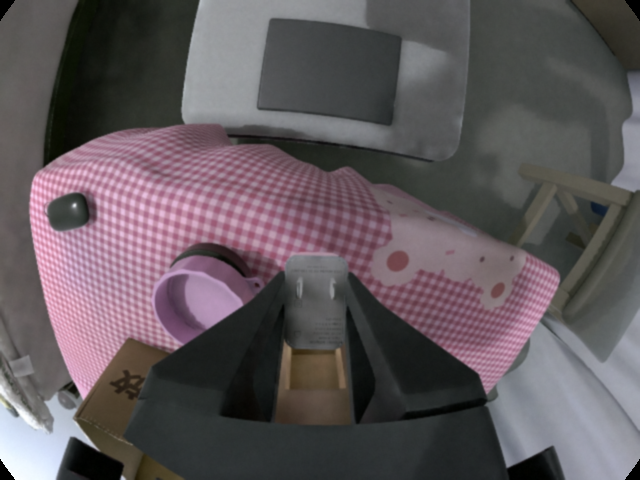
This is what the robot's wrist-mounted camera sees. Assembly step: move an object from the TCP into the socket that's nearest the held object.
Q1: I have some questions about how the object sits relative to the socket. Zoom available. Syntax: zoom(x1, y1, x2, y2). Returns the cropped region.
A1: zoom(190, 210, 420, 440)
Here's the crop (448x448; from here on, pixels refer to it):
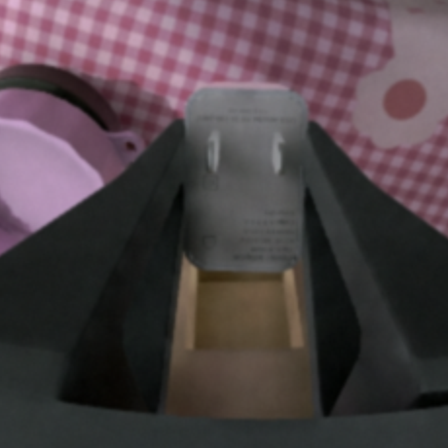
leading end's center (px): (242,240)
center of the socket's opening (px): (242,283)
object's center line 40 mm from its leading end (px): (246,86)
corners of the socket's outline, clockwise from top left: (193,230), (286,229), (304,347), (184,349)
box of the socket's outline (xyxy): [184, 229, 304, 349]
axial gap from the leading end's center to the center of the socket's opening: 16.3 mm
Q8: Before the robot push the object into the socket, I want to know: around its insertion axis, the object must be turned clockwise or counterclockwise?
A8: Counterclockwise
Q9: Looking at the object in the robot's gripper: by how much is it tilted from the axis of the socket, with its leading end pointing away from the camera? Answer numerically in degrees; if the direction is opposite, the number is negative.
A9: -22
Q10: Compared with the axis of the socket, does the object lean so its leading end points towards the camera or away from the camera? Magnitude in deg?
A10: towards, 22°
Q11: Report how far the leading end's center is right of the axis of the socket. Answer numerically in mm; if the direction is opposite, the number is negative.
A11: 0.2
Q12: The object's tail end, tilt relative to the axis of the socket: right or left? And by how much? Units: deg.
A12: right, 1°
